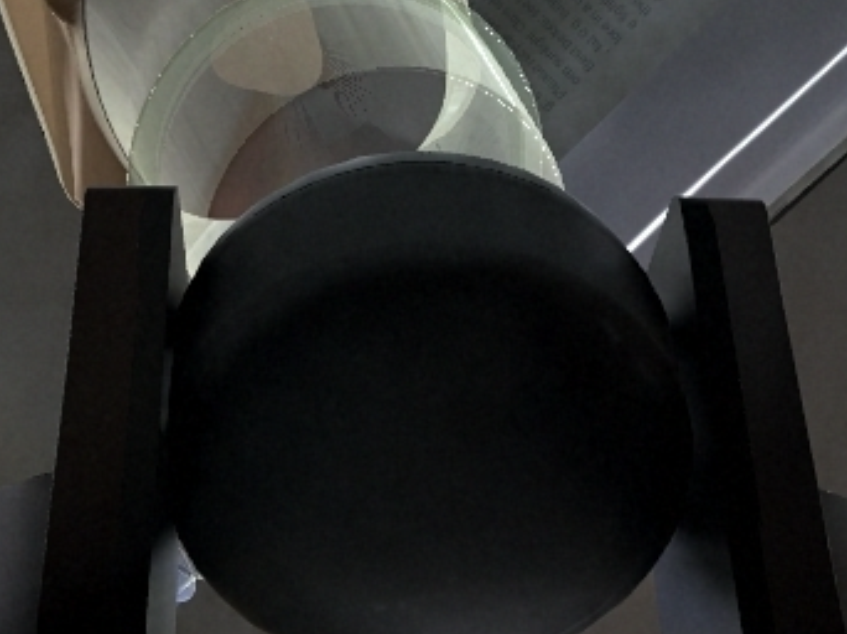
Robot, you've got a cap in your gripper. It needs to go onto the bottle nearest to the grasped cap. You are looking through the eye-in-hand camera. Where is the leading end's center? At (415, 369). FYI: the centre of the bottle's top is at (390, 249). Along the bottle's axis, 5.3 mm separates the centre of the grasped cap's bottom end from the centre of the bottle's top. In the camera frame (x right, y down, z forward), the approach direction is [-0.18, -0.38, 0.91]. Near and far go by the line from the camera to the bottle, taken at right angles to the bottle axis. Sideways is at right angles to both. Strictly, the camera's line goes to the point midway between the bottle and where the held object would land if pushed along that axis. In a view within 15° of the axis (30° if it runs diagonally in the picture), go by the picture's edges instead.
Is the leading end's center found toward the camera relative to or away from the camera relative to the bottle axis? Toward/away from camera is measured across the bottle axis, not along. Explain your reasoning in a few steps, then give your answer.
Leading end at (415, 369), bottle at (390, 249)
Gap along the axis ≈ 5.3 mm
Pushed straight on, it lands at (400, 340)
Its miss has a component of 84.3 px away from the camera
Scale that way ≈ 10.65 px/mm
Offset = 84.3 / 10.65 = 7.9 mm
So: away
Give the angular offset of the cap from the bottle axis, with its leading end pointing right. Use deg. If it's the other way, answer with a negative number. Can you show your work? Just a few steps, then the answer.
Leading end at (415, 369)
10 mm back along its center line: (422, 441)
If it were straight, that would be at (446, 431)
The difference has a component of 26.4 px left
At about 13.32 px/mm, that's 26.4 / 13.32 = 2.0 mm
Its tail end leans asin(2.0 / 10) = 12° that way, so its leading end points right
So: 12
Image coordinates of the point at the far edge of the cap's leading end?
(511, 545)
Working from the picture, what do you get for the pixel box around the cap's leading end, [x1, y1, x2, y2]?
[170, 147, 661, 562]
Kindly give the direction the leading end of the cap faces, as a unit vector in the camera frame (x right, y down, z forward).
[0.00, -0.46, 0.89]
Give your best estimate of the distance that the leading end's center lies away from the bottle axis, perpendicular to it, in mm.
8.4 mm
